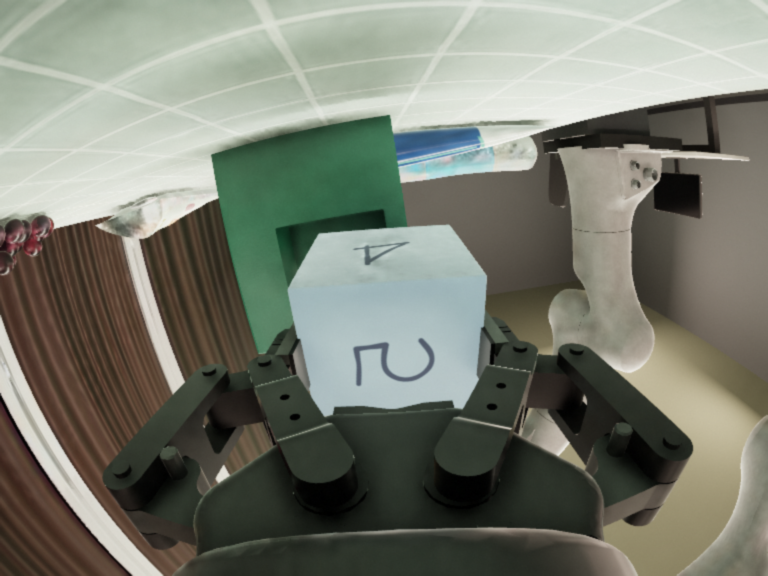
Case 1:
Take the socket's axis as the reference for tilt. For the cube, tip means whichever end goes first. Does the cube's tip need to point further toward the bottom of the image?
Yes
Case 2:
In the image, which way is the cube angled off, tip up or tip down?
Tip up
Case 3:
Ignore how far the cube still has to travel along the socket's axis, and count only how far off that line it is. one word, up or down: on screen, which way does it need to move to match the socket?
up
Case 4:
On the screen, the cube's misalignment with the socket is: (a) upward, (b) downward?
(b) downward
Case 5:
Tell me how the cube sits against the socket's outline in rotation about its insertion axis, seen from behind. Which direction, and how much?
Clockwise, 5 degrees
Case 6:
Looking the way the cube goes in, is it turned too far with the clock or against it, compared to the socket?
With it
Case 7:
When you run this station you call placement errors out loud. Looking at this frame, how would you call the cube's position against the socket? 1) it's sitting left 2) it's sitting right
2
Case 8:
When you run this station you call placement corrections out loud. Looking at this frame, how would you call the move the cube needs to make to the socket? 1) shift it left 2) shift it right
1
